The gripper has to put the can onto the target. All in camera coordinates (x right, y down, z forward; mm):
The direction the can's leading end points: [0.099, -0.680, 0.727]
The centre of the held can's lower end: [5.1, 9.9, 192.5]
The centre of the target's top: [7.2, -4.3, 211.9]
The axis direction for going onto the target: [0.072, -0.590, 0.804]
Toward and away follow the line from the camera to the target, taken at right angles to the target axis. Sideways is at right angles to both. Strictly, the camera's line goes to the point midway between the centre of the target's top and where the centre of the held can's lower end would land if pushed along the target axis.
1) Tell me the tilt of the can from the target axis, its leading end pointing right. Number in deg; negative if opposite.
1
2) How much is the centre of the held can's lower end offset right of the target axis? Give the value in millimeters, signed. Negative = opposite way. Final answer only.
-0.4
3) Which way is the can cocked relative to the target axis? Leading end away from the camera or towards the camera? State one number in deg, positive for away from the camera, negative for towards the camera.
-7
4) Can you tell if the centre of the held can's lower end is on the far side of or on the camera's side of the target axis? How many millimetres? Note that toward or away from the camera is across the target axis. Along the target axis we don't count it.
camera's side, 0.1 mm
